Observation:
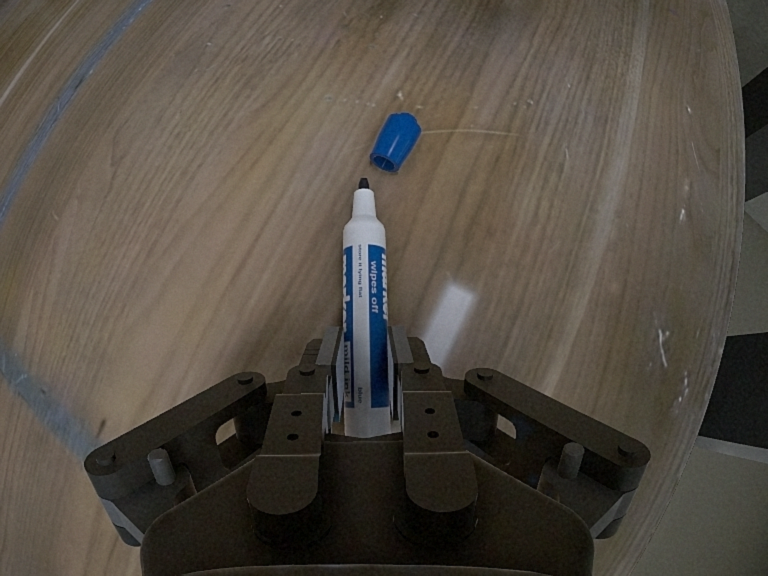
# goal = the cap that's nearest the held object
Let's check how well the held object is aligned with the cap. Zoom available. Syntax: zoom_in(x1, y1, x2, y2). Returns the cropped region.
zoom_in(310, 130, 430, 250)
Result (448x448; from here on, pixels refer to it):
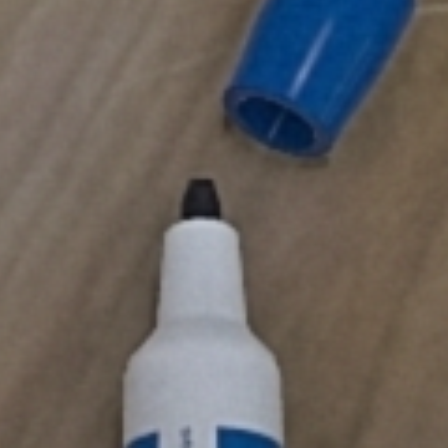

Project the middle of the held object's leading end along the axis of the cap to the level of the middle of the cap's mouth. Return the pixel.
[233, 105]

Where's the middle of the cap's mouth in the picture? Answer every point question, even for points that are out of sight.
[276, 124]

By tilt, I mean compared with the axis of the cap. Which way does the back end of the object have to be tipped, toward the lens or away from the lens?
Away from the lens

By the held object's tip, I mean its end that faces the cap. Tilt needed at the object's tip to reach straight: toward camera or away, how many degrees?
Toward, 10°

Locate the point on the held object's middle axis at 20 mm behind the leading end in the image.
[197, 322]

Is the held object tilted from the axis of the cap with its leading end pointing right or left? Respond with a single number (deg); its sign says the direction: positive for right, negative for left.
-25

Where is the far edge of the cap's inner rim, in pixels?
[267, 139]

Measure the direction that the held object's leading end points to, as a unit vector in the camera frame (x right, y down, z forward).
[-0.02, -0.97, 0.22]

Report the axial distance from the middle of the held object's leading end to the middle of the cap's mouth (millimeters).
10.6

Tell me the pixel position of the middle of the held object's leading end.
[196, 174]

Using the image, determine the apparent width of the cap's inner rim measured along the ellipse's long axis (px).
85

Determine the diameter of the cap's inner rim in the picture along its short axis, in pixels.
36

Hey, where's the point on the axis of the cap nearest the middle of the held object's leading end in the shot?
[239, 193]

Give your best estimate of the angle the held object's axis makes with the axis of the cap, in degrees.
26
